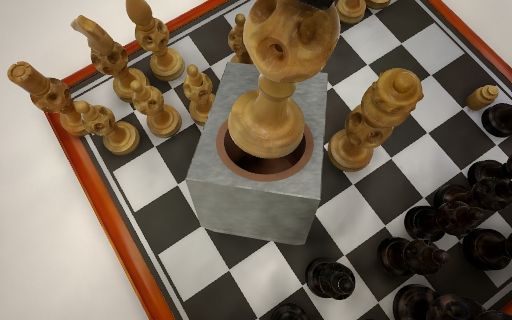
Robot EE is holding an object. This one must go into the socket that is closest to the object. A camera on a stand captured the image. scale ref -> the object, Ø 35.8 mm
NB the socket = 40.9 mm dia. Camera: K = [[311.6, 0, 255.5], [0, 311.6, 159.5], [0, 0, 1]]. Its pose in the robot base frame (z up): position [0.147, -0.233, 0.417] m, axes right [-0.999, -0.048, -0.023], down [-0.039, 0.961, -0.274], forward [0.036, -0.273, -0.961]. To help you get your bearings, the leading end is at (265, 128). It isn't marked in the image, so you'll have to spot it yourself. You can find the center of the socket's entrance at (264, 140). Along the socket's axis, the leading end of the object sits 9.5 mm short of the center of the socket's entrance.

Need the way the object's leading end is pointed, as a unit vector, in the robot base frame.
[0.15, 0.28, -0.95]

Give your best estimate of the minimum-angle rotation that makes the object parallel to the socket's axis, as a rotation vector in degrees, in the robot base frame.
[4, 7, 3]
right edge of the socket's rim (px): (305, 142)
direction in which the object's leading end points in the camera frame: [-0.14, 0.52, 0.84]
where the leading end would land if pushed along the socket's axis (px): (264, 140)
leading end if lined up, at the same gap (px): (265, 127)
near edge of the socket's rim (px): (263, 174)

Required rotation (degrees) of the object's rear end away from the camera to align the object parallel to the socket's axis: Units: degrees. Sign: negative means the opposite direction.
4

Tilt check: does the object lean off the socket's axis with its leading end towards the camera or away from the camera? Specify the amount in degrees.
4° away
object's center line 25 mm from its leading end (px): (275, 90)

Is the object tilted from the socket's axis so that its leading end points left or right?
left

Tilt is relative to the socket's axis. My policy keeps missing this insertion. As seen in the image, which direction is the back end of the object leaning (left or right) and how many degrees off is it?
Right, 8 degrees
